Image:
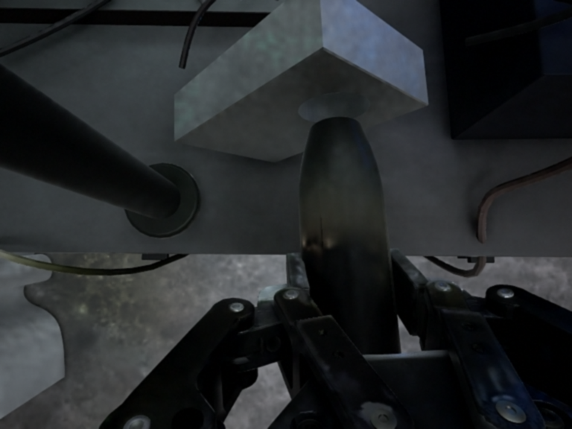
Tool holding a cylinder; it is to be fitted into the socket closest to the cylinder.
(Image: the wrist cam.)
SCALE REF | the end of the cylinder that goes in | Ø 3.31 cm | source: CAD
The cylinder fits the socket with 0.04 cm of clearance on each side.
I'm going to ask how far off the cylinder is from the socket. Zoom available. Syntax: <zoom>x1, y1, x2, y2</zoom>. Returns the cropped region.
<zoom>190, 30, 520, 360</zoom>
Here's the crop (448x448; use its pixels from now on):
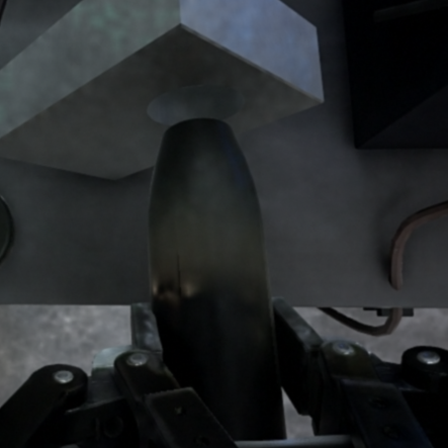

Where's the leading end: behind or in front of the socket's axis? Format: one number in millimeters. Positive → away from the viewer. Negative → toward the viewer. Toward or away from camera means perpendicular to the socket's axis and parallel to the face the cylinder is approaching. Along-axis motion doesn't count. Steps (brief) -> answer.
Leading end at (196, 132), socket at (195, 107)
Gap along the axis ≈ 8.2 mm
Pushed straight in, it lands at (195, 110)
Its miss has a component of 2.4 px away from the viewer
Scale that way ≈ 1.17 px/mm
Offset = 2.4 / 1.17 = 2.1 mm
Answer: +2.1

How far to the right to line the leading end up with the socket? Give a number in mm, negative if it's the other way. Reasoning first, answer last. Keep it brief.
Leading end at (196, 132), socket at (195, 107)
Gap along the axis ≈ 8.2 mm
Pushed straight in, it lands at (195, 110)
Its miss has a component of 0.3 px to the left
Scale that way ≈ 2.86 px/mm
Offset = 0.3 / 2.86 = 0.1 mm
Answer: +0.1

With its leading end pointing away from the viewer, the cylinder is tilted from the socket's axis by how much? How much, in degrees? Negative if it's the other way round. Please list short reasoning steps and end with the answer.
If it were straight, the cylinder would be seen about 69° from end-on
It's seen about 64° from end-on
Its back end leans 69 - 64 = 5° toward the viewer, so its leading end points away from the viewer
Answer: +5

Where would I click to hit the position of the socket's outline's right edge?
(244, 102)

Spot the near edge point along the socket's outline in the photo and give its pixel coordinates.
(193, 85)

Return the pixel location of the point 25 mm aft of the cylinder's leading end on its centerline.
(202, 199)

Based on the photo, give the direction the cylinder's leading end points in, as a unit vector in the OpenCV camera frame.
[-0.04, -0.97, 0.22]

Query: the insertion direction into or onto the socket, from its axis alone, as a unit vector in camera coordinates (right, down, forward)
[-0.05, -0.99, 0.14]

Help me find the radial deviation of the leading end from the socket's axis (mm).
2.1
